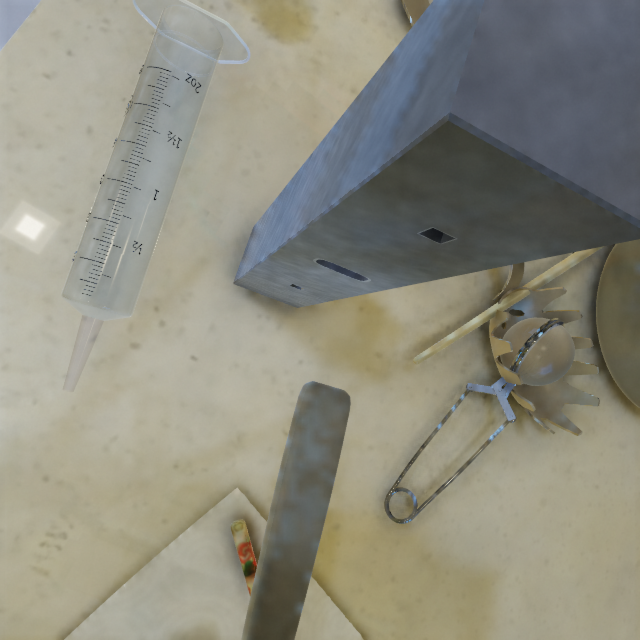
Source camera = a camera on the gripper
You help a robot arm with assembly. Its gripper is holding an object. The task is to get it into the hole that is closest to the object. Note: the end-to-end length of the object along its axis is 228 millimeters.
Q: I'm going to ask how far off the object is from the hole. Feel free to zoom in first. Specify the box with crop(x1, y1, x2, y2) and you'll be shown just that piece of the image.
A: crop(180, 160, 570, 550)
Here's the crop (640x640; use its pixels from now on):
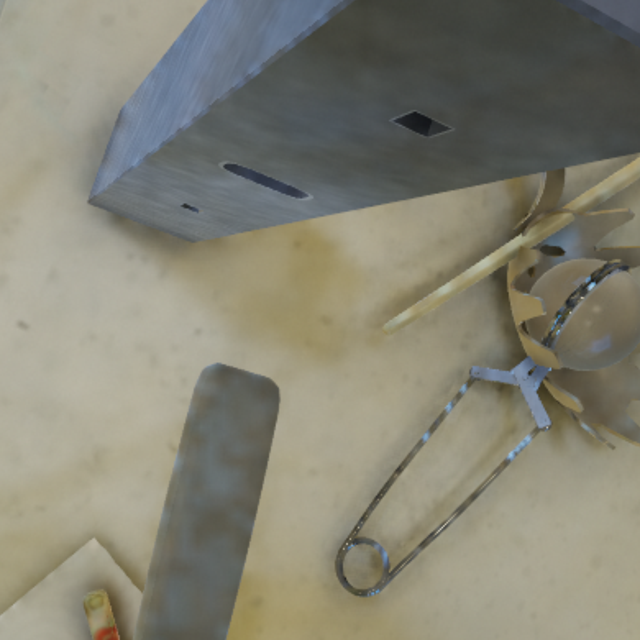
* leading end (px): (243, 370)
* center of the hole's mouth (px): (266, 181)
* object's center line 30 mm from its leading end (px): (197, 560)
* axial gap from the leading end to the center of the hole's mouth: 34.3 mm
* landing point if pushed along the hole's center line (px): (305, 176)
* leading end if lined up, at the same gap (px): (208, 358)
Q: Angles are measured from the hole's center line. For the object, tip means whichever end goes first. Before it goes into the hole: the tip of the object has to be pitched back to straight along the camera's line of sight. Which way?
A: Toward the lens
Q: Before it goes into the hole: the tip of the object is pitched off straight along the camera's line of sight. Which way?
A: Away from the lens
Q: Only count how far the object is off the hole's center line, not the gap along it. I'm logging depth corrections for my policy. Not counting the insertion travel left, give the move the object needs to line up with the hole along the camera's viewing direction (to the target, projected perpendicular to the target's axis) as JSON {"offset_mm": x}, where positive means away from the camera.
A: {"offset_mm": 11.2}
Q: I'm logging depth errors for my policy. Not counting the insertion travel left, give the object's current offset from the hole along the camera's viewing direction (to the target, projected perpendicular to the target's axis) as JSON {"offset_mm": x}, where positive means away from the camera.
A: {"offset_mm": -11.2}
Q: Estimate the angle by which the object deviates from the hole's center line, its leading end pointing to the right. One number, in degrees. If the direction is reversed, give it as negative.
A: -3.8
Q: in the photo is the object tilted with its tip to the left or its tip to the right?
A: left
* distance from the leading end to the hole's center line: 12.9 mm
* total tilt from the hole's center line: 8.1 degrees
